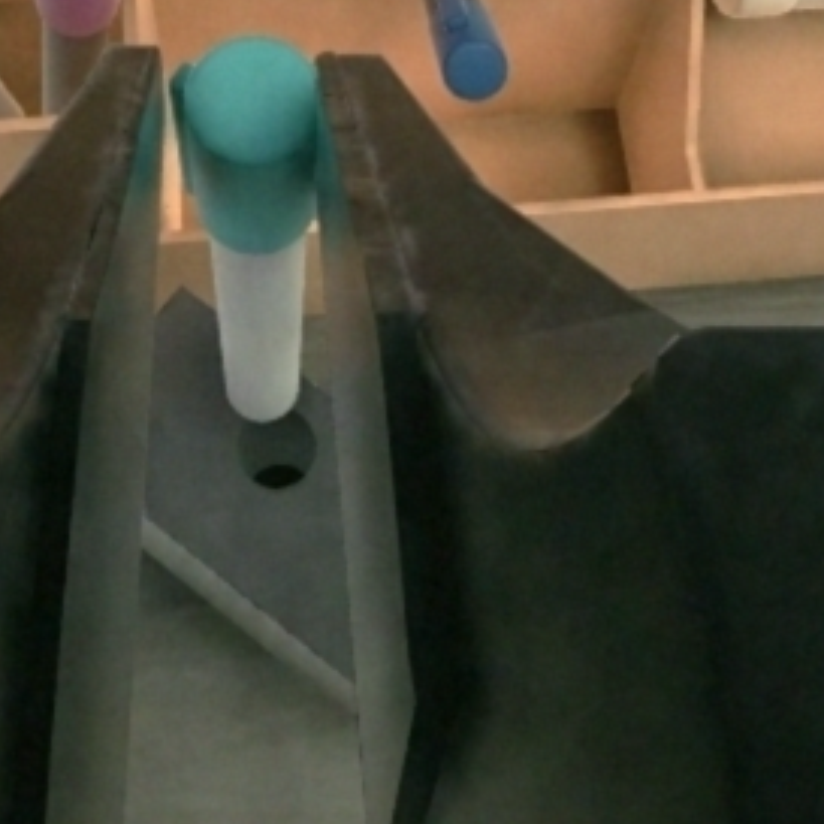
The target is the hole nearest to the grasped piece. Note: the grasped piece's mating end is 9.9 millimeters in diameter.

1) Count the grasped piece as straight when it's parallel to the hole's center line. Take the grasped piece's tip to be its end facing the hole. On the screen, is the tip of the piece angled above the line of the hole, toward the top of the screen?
Yes
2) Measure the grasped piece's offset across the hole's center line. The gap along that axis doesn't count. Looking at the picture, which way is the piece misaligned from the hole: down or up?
Up
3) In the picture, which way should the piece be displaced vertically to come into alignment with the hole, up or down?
Down
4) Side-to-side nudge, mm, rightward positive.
2 mm
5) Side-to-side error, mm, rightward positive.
-2 mm
